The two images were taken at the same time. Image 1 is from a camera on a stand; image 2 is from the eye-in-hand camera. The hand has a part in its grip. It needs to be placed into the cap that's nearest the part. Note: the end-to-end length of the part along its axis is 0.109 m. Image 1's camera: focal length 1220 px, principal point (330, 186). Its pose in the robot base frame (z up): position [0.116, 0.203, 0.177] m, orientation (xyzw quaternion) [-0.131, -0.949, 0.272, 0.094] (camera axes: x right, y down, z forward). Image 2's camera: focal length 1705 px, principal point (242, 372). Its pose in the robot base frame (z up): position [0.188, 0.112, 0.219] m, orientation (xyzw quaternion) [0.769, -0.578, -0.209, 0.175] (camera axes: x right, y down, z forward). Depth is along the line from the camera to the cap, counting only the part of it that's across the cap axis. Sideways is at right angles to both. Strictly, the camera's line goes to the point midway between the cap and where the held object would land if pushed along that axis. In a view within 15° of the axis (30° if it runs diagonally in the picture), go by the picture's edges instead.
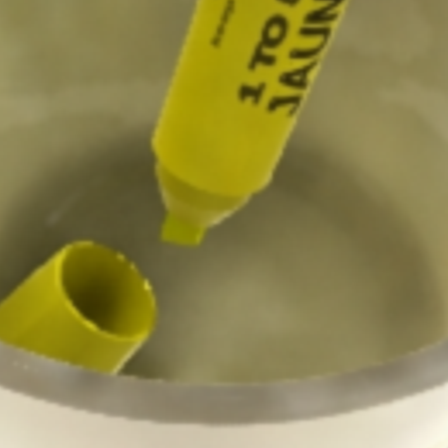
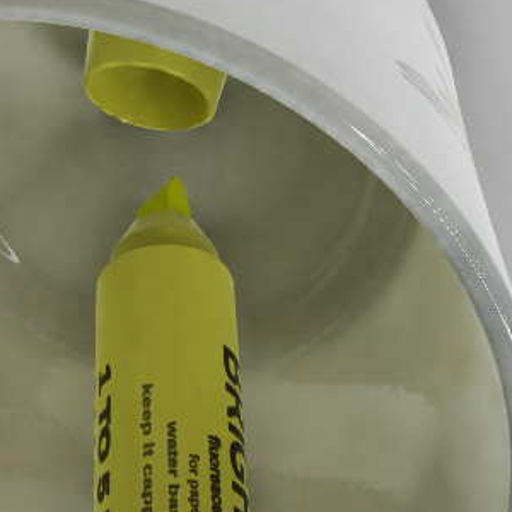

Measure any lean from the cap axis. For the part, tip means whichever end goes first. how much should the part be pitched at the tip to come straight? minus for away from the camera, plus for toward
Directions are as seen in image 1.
+6°

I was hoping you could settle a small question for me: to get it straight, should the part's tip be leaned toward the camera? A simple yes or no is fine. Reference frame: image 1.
Yes

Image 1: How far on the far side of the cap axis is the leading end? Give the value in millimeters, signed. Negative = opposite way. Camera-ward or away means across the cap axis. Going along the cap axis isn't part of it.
8.4

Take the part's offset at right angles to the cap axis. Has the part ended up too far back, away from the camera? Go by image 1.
Yes

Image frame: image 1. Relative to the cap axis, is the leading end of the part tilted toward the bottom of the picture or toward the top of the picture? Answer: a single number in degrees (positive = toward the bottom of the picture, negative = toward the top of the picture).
19

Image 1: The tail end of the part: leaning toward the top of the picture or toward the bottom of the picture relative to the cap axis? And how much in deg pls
Up, 19°
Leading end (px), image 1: (174, 244)
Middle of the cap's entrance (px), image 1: (107, 290)
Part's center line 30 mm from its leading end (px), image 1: (242, 65)
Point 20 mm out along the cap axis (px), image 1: (198, 200)
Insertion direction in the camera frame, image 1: [-0.65, 0.60, 0.46]
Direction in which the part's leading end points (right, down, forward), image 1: [-0.35, 0.76, 0.55]
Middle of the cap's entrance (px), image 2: (148, 98)
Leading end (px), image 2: (165, 184)
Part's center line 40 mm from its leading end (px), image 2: (174, 461)
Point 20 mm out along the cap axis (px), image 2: (114, 250)
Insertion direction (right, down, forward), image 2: [0.18, -0.93, 0.33]
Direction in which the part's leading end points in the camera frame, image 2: [-0.05, -0.81, 0.58]
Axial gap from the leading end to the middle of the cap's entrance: 6.9 mm
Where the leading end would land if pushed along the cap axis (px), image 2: (176, 134)
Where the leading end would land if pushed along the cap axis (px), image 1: (144, 273)
